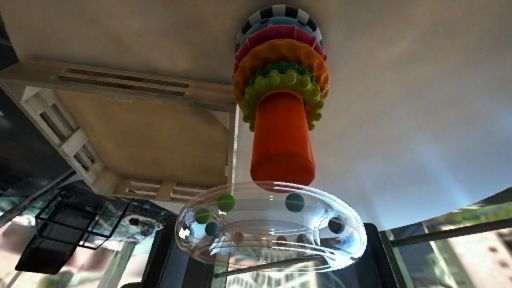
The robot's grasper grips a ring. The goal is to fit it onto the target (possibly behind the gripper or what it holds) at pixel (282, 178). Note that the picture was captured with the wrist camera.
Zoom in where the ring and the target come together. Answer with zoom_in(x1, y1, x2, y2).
zoom_in(160, 68, 380, 288)
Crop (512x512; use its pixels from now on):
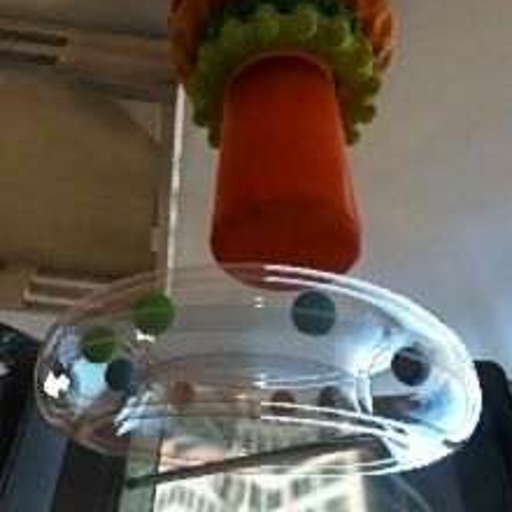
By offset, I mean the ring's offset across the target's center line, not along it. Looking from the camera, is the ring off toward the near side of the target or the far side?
Near side
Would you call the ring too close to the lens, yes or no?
Yes
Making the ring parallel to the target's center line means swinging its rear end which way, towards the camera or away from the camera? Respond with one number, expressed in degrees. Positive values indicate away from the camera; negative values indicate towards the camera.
-6
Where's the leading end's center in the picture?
(251, 338)
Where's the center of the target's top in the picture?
(286, 256)
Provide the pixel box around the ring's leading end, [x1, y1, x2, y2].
[79, 255, 432, 386]
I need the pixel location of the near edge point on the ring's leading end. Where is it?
(242, 254)
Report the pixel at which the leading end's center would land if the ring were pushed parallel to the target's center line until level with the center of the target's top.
(253, 246)
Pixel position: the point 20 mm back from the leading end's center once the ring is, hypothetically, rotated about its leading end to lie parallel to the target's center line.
(249, 440)
